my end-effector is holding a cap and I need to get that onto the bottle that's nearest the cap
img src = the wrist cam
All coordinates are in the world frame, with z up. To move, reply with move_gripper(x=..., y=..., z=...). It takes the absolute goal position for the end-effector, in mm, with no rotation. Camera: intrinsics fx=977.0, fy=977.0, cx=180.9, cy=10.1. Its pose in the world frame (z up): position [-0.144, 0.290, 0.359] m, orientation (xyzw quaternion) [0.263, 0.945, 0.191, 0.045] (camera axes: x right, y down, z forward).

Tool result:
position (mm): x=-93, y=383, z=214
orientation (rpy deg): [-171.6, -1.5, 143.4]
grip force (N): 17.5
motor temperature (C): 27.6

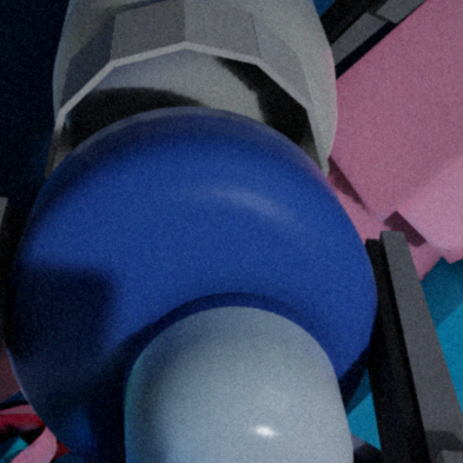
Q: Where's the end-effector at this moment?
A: x=-93, y=383, z=214
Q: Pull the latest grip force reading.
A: 17.5 N
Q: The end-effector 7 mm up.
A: move_gripper(x=-93, y=383, z=221)
